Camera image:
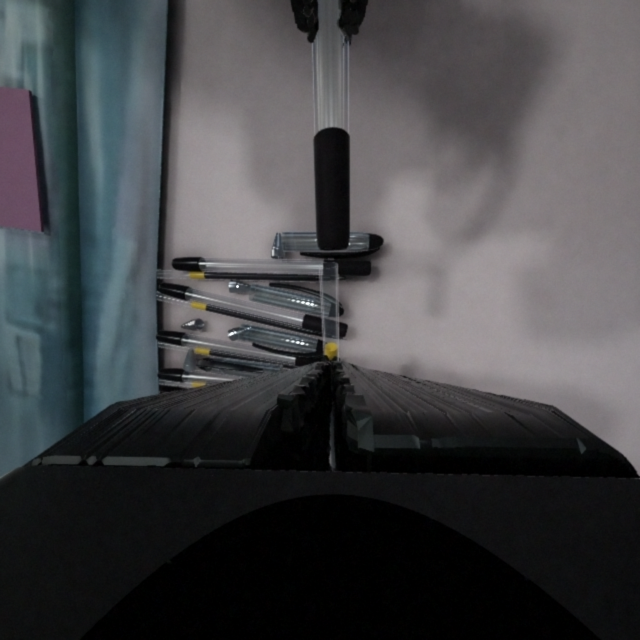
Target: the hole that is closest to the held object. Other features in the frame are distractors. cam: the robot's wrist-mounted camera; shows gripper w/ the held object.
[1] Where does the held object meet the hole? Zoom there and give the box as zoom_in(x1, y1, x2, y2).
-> zoom_in(250, 210, 410, 370)
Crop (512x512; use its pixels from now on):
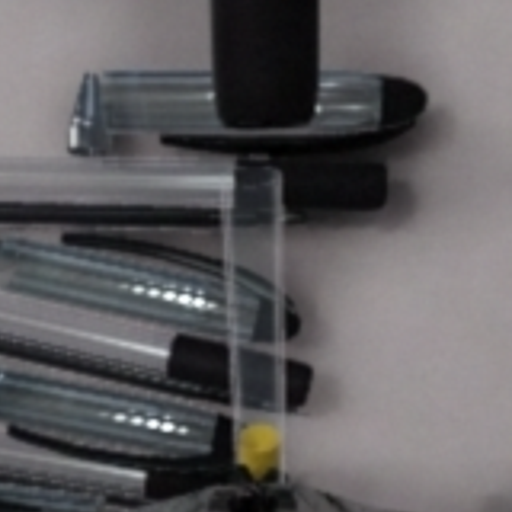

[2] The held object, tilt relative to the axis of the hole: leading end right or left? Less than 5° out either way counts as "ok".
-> ok

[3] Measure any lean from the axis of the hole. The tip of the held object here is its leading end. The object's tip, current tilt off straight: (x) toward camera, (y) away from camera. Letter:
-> x

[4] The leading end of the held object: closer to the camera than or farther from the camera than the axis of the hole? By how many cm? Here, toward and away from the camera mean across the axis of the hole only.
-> Can't tell exactly from this view: somewhere between 1.70 cm closer and 0.50 cm farther. I'd look again from closer, or from another side.
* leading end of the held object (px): [251, 175]
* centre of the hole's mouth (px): [266, 124]
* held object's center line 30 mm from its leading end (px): [259, 431]
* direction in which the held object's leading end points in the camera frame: [-0.05, -0.83, -0.55]
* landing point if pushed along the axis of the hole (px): [249, 125]
